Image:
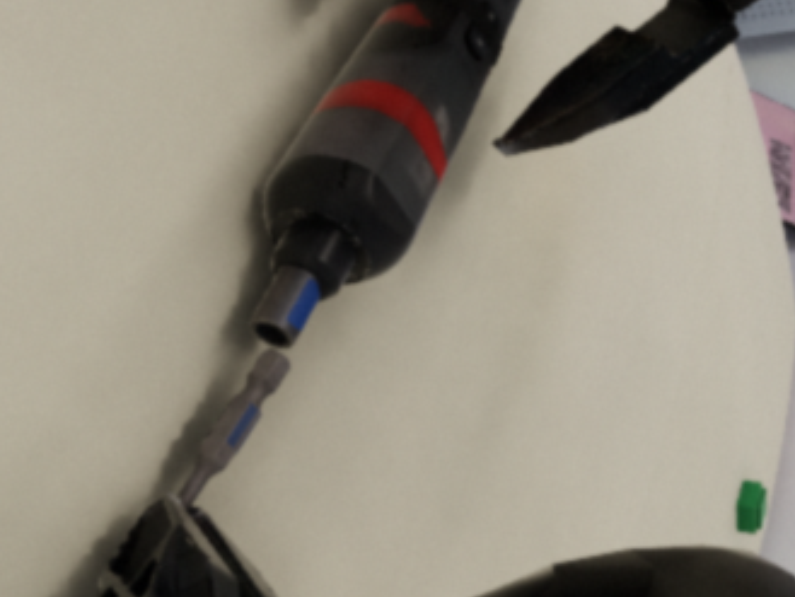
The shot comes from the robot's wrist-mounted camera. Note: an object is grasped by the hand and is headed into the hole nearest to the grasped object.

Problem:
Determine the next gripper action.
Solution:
Tilt the object's tail end 4 degrees to the right and 6 degrees nearer to the camera, pivoting on its leading end. Shift the object 3.6 mm to the left and 0.5 mm further from the camera. Then slide it straight in.
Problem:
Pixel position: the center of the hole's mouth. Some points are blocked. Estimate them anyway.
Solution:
(271, 334)
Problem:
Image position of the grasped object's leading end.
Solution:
(278, 356)
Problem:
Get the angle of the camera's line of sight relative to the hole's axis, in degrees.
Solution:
64 degrees
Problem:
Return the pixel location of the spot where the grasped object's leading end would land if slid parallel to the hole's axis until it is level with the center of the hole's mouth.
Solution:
(286, 342)
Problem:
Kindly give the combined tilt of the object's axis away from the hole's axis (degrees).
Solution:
7 degrees
